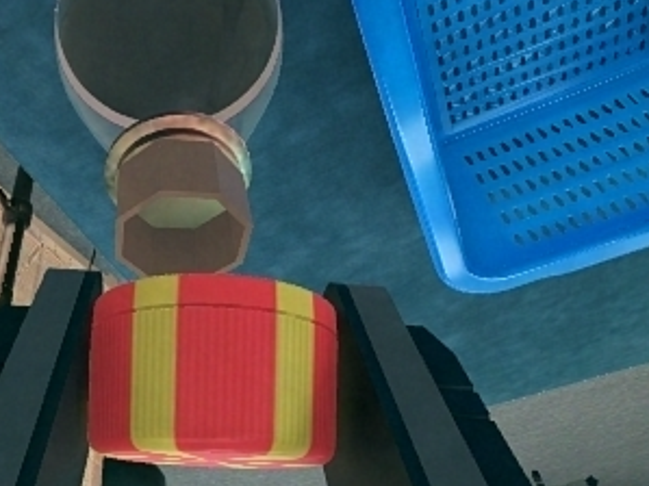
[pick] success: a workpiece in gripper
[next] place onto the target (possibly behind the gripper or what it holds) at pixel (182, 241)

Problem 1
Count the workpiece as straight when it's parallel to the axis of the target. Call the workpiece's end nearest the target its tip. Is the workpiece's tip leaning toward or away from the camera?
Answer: It's leaning toward the camera.

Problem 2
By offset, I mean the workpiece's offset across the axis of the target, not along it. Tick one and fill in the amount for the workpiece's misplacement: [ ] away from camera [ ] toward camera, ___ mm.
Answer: Toward camera, 13 mm

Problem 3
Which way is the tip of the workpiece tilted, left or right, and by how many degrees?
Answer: Right, 7 degrees

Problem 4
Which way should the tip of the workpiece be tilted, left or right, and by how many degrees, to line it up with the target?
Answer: Left, 7 degrees

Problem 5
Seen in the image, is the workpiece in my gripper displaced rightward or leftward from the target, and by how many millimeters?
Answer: Rightward, 4 mm

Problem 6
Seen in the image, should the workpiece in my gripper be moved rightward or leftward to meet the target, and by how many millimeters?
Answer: Leftward, 4 mm

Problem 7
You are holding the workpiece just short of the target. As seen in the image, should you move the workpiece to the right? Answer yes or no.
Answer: No
